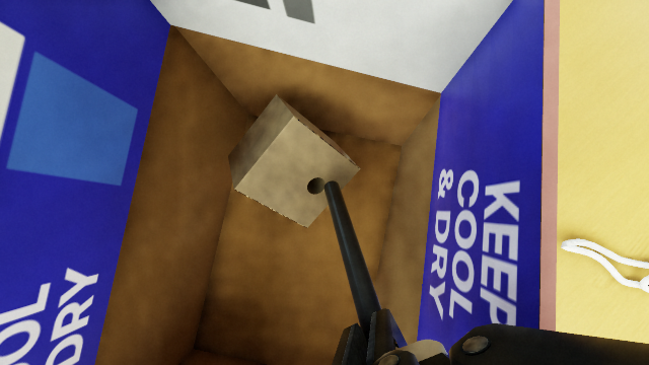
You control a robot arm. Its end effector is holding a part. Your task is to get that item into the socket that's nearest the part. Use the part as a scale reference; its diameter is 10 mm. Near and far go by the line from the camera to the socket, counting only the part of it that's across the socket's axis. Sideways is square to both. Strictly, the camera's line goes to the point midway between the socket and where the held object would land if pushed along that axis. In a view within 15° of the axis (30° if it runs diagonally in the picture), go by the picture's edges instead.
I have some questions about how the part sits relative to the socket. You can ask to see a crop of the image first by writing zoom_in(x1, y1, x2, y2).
zoom_in(270, 130, 380, 240)
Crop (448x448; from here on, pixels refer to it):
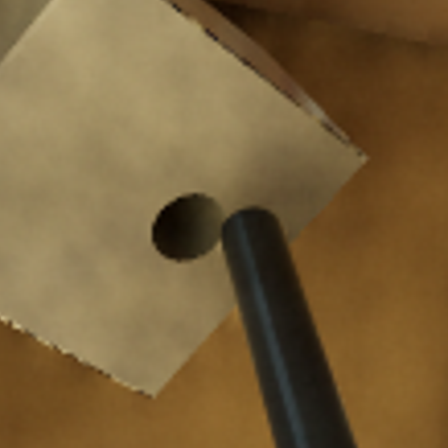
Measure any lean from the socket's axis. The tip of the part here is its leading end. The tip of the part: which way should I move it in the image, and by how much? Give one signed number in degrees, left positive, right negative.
11°
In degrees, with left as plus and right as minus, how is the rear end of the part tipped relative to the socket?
+11°
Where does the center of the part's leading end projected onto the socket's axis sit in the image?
(204, 252)
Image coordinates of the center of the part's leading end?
(248, 225)
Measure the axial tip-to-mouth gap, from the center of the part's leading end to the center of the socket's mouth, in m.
0.0078
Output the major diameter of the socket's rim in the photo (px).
78
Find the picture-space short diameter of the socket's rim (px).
63
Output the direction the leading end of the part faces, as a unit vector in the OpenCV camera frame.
[-0.16, -0.57, 0.81]
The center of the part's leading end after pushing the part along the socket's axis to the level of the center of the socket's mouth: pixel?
(231, 201)
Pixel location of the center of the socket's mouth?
(189, 228)
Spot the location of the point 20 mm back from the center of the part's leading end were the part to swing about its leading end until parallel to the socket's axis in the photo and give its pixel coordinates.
(297, 294)
